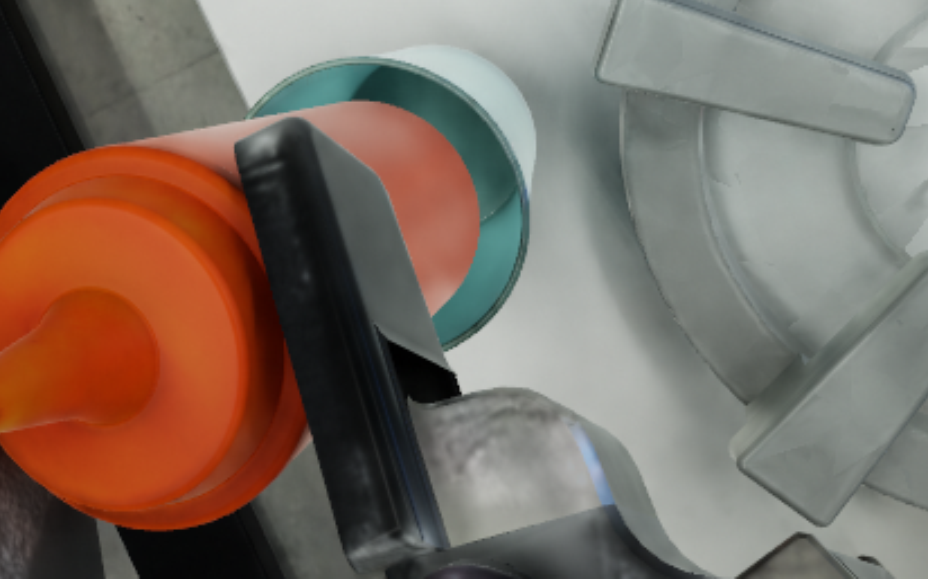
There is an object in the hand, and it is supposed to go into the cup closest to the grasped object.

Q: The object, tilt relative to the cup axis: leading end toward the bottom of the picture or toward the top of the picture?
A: down

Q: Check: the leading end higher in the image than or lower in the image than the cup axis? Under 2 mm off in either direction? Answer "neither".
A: neither

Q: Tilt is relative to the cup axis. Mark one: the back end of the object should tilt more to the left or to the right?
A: right

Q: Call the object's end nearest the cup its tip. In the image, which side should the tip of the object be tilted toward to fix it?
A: Left

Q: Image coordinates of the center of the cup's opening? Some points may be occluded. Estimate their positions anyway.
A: (367, 212)

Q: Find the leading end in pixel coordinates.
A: (364, 214)

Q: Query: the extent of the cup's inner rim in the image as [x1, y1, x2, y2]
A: [225, 64, 521, 357]

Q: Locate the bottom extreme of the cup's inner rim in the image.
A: (365, 357)

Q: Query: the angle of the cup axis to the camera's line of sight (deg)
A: 16.7

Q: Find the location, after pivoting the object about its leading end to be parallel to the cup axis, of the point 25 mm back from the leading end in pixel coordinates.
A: (326, 254)

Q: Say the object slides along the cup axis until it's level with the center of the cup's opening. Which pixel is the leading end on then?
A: (368, 209)

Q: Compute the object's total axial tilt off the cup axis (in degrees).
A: 5.4
